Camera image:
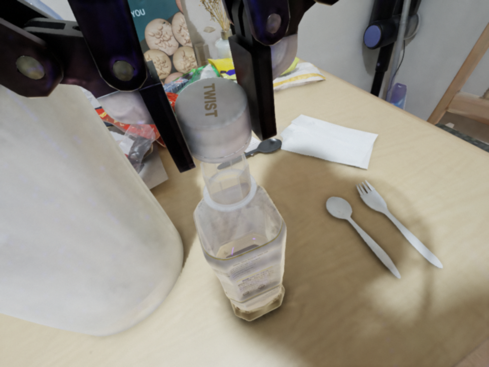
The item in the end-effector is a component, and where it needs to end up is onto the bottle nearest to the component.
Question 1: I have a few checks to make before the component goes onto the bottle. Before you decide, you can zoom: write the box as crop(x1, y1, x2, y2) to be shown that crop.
crop(150, 50, 280, 180)
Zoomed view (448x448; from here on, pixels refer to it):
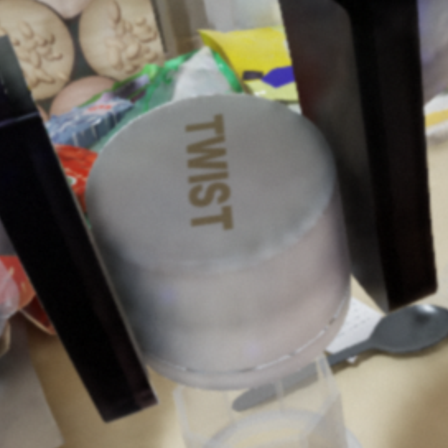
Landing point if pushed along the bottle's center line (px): (259, 390)
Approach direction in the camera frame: [0.11, 0.66, 0.74]
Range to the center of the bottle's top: 12.5 cm

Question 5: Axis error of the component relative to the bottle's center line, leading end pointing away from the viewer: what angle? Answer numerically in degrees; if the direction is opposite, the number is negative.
+13

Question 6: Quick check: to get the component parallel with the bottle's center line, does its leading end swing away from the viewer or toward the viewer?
Toward
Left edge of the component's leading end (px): (122, 321)

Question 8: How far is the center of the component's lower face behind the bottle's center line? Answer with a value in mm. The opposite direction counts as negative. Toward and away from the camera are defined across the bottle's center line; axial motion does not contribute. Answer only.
+0.1
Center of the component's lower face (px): (236, 295)
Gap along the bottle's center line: 18.2 mm
